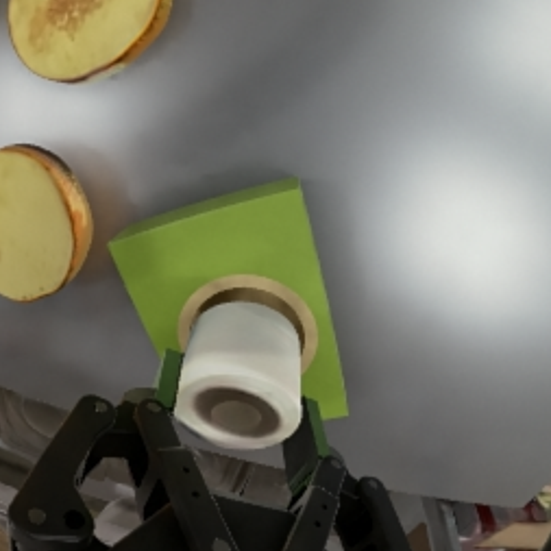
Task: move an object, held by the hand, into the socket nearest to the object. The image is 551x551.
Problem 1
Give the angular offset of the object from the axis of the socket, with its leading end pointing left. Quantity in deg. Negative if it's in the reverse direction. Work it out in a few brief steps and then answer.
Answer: Leading end at (244, 344)
30 mm back along its center line: (239, 388)
If it were straight, that would be at (237, 380)
The difference has a component of 3.3 px right
At about 2.14 px/mm, that's 3.3 / 2.14 = 1.5 mm
Its tail end leans asin(1.5 / 30) = 3° that way, so its leading end points left
Answer: 3
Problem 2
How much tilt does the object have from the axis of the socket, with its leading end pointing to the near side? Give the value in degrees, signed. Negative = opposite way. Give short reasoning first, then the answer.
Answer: Leading end at (244, 344)
30 mm back along its center line: (239, 388)
If it were straight, that would be at (237, 380)
The difference has a component of 8.0 px to the far side
At about 1.64 px/mm, that's 8.0 / 1.64 = 4.9 mm
Its tail end leans asin(4.9 / 30) = 9° that way, so its leading end points to the near side
Answer: 9
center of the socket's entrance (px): (246, 339)
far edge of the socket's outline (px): (238, 383)
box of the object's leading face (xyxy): [189, 300, 299, 380]
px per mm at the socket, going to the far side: 1.6
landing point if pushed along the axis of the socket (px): (245, 337)
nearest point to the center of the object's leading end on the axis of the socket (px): (245, 346)
